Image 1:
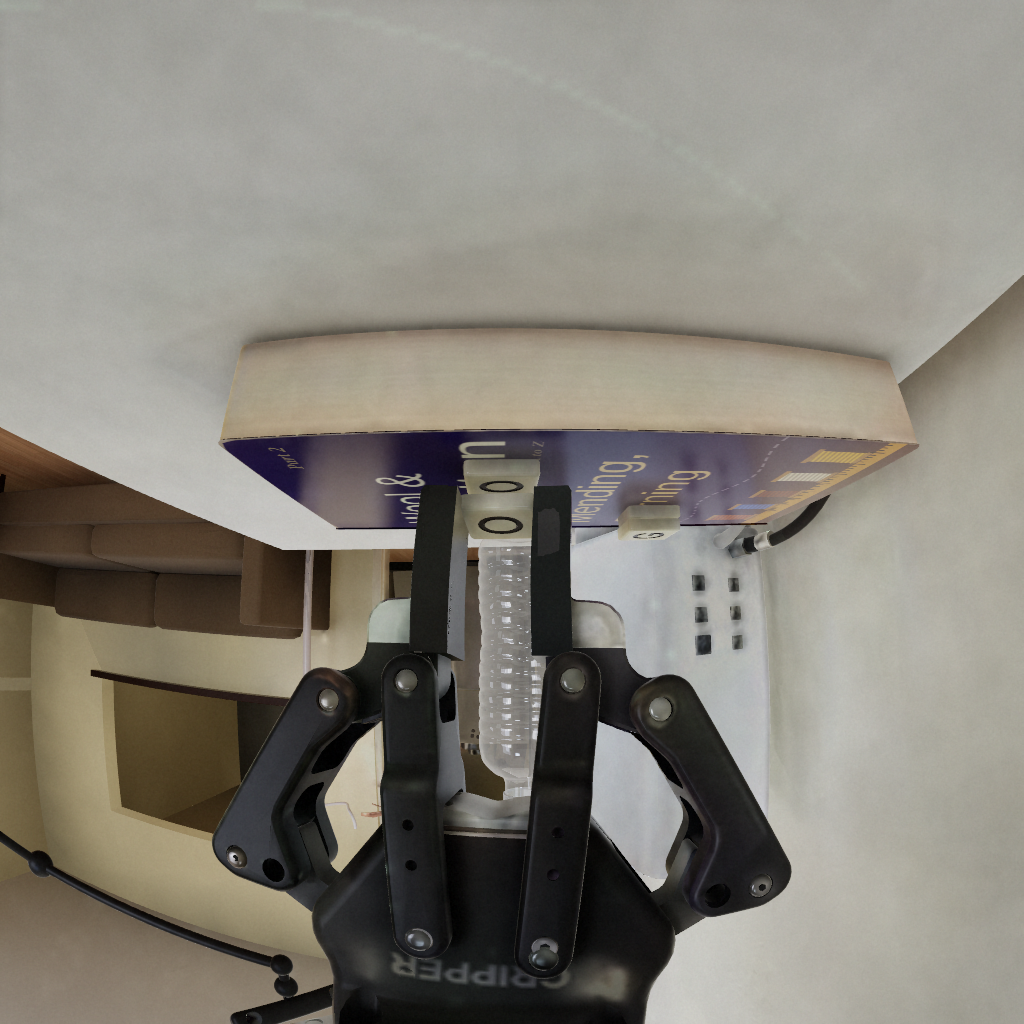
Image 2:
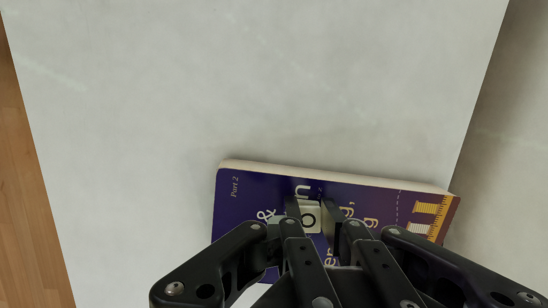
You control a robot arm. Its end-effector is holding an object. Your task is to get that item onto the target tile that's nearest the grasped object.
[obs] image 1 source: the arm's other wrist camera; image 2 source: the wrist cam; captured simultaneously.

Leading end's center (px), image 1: [501, 510]
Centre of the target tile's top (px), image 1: [501, 486]
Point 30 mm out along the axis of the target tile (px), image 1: [503, 600]
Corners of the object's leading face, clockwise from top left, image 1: [458, 493], [536, 491], [540, 525], [471, 526]
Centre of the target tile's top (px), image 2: [305, 213]
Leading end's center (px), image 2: [306, 218]
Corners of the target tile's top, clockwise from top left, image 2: [295, 200], [320, 203], [315, 225], [290, 223]
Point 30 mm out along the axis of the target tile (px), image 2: [313, 239]
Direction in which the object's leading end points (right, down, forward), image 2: [-0.01, -0.09, 1.00]
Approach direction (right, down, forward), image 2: [-0.03, -0.31, 0.95]
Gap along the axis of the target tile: 6.5 mm
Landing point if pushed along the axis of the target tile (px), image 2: [305, 213]
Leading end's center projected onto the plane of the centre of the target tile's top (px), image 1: [501, 486]

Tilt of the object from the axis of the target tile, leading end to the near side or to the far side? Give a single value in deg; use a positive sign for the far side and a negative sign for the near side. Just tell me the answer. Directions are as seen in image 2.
12

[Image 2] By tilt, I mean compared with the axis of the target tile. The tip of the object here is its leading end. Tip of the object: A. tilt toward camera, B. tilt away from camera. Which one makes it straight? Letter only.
A

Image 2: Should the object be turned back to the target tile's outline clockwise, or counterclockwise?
clockwise
